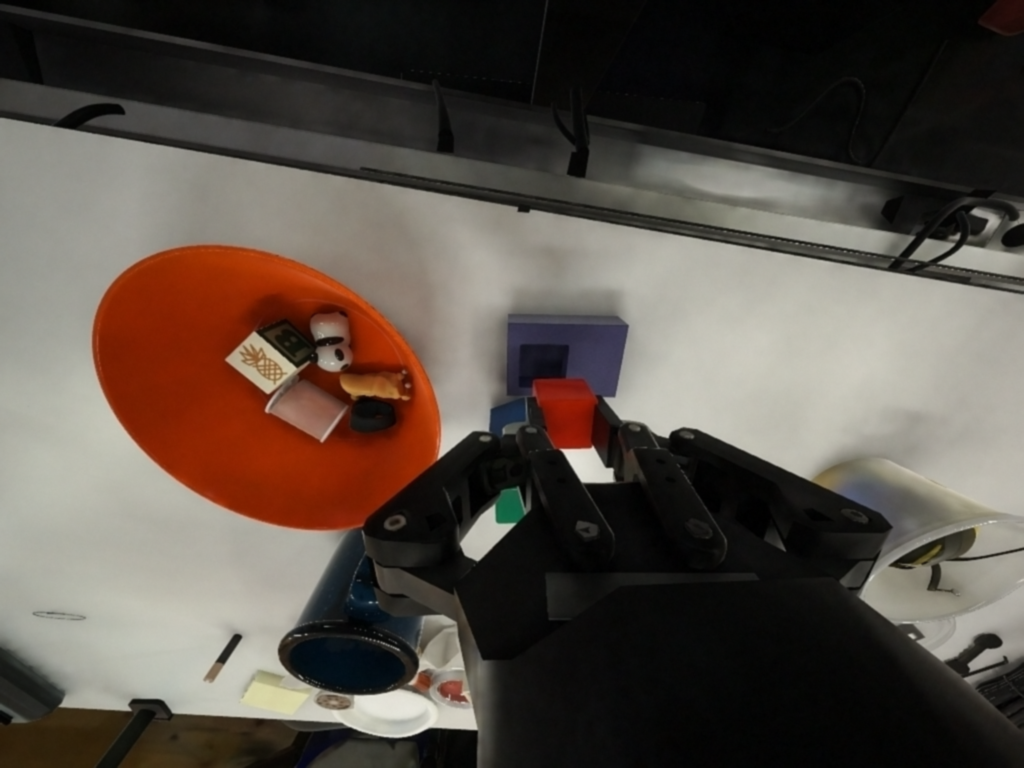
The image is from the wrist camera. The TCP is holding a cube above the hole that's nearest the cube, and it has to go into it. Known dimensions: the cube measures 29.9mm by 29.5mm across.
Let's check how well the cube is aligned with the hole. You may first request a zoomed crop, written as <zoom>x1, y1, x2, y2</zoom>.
<zoom>480, 340, 630, 490</zoom>
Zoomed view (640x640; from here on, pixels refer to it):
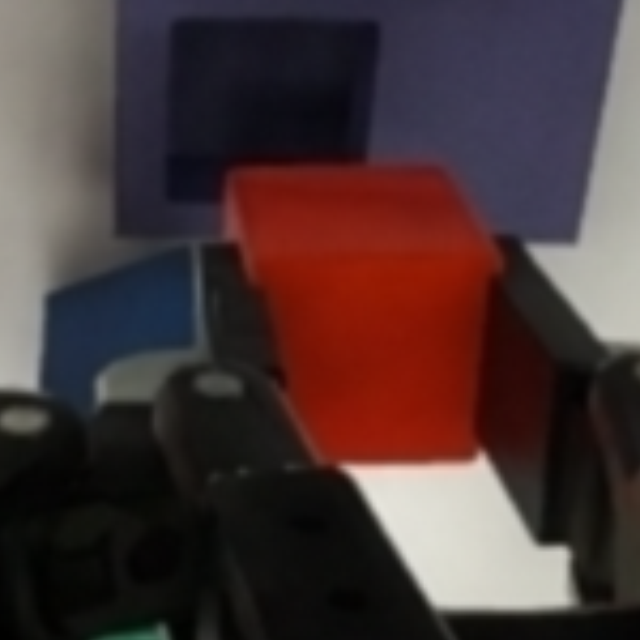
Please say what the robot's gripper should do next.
Tilt the cube's rear end 2° left and 4° to the far side, pivoting on its leading end. Shift the cube 3.3 mm left and 11.7 mm to the near side. Then push it straight in.
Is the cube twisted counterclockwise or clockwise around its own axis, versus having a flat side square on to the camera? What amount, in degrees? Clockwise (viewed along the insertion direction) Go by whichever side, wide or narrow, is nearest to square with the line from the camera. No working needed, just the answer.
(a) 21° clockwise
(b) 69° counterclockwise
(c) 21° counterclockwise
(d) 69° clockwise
a
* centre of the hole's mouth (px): (269, 114)
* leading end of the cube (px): (329, 260)
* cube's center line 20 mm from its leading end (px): (355, 329)
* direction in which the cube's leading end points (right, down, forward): [-0.03, -0.38, 0.92]
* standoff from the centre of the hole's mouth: 27.3 mm
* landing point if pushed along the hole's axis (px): (306, 174)
